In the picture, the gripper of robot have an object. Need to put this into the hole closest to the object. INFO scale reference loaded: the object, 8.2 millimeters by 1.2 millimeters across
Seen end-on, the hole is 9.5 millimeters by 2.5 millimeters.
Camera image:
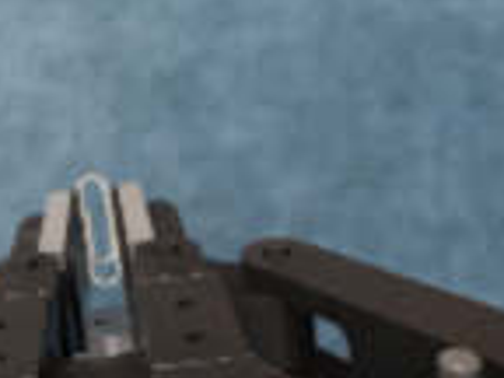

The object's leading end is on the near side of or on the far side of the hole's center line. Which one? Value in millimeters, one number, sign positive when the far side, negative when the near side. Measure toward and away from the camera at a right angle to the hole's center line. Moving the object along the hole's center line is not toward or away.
2.3

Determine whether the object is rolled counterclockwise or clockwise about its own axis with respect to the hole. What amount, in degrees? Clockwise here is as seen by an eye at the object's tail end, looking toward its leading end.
Hard to tell from this view: somewhere between 9.0° clockwise and 39.0° counterclockwise. A closer look or another angle would help.

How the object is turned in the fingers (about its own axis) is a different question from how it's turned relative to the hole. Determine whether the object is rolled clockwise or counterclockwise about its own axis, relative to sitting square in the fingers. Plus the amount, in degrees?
Can't tell exactly from this view: probably between 22.0° clockwise and 26.0° counterclockwise. A closer look or another angle would help.

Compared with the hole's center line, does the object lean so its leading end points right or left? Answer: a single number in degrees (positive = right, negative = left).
-2.0

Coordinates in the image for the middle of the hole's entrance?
(113, 320)

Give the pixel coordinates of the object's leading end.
(107, 285)

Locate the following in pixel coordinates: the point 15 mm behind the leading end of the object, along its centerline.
(99, 228)

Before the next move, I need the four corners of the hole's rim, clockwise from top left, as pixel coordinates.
(93, 321), (132, 315), (133, 319), (93, 325)

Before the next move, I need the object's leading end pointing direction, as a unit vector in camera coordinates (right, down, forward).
[0.13, 0.95, 0.28]

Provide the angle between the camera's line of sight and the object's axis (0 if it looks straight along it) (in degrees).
62.3°

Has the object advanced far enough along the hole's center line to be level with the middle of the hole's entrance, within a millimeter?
No

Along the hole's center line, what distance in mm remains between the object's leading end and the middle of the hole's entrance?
8.1 mm

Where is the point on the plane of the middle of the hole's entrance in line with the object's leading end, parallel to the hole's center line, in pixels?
(112, 316)

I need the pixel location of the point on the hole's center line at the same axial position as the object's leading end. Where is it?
(107, 288)
